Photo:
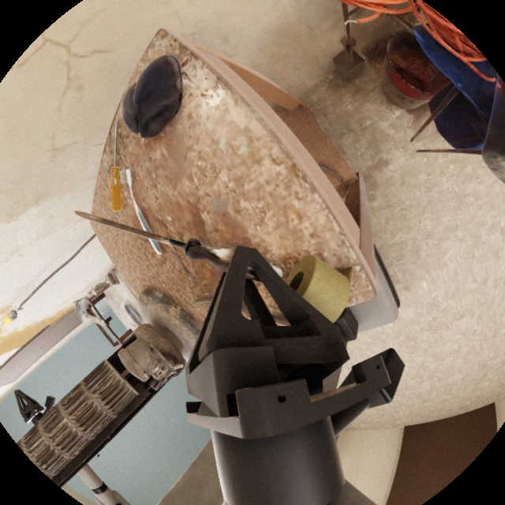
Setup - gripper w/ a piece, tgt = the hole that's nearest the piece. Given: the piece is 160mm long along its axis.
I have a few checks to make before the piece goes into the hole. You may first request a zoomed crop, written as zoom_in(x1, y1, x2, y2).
zoom_in(160, 180, 330, 350)
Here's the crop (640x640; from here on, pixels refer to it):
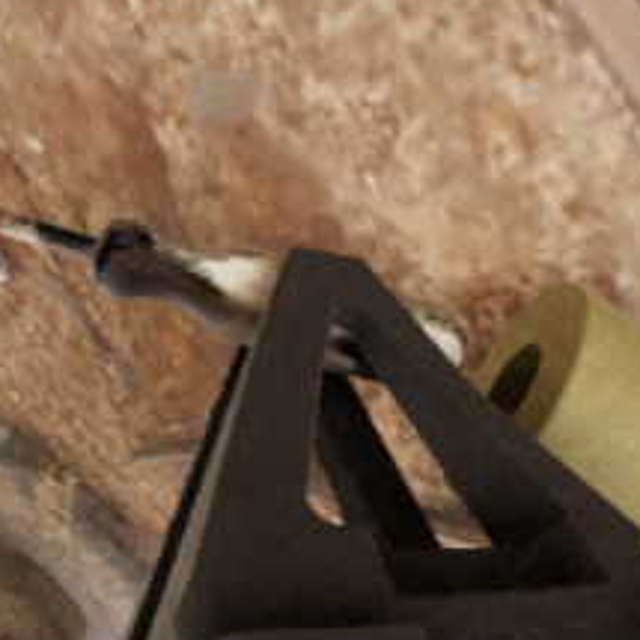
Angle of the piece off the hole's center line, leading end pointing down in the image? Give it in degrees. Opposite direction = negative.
-13
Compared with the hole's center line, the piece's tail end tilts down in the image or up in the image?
Down
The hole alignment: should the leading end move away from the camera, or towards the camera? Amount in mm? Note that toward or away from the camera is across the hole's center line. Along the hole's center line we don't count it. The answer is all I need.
4.3 mm towards
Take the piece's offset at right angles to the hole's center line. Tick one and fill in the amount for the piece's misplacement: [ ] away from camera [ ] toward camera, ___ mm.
Away from camera, 4.3 mm
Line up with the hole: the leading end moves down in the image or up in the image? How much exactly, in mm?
0.1 mm down
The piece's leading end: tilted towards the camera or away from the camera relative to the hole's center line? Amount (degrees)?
8 degrees away
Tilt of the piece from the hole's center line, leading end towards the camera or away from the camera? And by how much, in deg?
8 degrees away
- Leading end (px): (455, 355)
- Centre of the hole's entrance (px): (509, 387)
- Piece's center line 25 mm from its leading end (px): (333, 320)
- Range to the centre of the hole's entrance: 15.1 cm
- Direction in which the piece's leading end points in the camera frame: [0.93, 0.28, 0.25]
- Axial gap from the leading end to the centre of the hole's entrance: 11.4 mm
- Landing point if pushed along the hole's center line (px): (503, 383)
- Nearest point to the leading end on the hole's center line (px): (460, 358)
